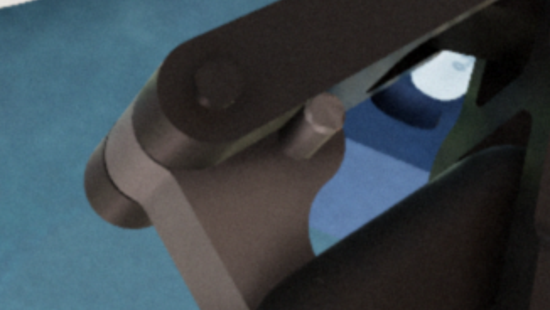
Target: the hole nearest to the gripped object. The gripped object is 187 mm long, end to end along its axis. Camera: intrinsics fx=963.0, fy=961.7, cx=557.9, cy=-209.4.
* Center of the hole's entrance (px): (406, 104)
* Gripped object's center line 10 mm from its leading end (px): (444, 70)
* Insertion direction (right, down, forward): [-0.43, 0.81, 0.41]
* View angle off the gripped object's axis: 40°
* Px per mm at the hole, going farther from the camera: 2.8
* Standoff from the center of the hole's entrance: 13.8 mm
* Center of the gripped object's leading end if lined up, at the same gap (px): (426, 67)
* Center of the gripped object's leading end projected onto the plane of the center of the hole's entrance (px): (404, 125)

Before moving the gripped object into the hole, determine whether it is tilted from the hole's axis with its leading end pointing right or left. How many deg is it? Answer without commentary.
14° left

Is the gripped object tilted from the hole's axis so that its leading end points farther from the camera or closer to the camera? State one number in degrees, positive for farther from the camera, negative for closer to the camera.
10

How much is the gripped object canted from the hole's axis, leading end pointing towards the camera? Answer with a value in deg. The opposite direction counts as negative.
-10

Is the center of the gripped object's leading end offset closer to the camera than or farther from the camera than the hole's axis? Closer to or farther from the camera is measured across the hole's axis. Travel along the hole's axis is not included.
Closer

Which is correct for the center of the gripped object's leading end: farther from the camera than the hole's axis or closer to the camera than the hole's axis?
Closer
